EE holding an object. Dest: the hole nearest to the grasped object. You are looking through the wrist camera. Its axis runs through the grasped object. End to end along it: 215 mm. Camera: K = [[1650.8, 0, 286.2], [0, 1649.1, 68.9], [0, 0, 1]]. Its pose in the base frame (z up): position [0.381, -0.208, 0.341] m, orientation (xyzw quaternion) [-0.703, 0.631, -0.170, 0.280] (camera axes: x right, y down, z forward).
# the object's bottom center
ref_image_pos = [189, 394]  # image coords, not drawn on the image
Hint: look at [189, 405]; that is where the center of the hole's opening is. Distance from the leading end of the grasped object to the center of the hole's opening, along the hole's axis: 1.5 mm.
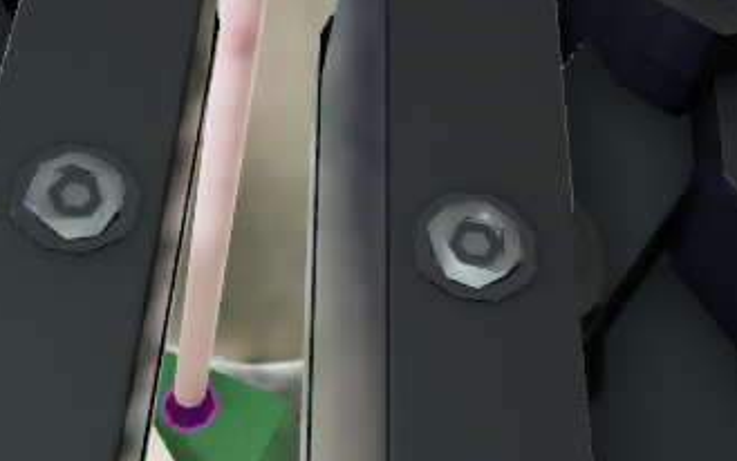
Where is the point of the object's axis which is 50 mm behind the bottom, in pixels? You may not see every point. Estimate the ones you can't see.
[208, 254]

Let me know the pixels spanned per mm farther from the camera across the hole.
4.9

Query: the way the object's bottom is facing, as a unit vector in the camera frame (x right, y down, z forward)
[-0.11, 0.60, 0.79]

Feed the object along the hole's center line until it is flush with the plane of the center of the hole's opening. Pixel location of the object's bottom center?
[190, 398]

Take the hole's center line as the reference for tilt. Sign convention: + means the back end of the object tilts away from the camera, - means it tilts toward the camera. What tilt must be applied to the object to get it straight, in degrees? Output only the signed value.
+4.9

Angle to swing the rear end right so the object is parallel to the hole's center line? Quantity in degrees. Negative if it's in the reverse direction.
-11.7

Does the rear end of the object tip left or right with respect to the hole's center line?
right

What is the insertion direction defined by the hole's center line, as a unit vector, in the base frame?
[0.00, 0.00, -1.00]

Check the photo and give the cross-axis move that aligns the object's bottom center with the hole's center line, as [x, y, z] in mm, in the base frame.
[-1.5, -0.1, 0.0]

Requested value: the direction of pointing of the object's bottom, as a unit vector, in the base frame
[-0.02, 0.22, -0.98]

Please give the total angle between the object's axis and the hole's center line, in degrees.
12.7°
